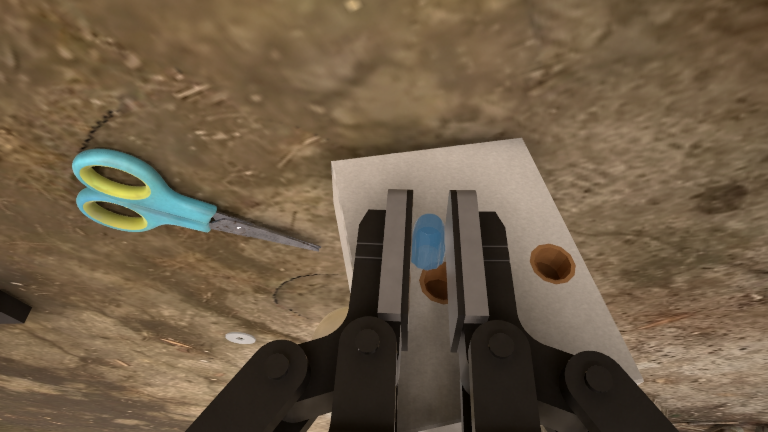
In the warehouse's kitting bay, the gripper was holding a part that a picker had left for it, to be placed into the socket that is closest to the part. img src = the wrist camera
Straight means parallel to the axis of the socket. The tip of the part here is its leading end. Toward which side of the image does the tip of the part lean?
Right
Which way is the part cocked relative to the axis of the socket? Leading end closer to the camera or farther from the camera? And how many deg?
1° closer
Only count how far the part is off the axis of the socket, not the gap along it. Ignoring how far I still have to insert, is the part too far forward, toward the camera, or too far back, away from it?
It's too far back.
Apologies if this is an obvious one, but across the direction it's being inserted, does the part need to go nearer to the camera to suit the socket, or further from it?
nearer
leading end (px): (426, 255)
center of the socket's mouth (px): (443, 282)
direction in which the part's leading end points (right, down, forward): [0.03, 0.60, 0.80]
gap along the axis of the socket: 6.8 mm
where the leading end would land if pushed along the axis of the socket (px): (424, 265)
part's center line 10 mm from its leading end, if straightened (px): (431, 238)
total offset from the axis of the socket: 8.2 mm
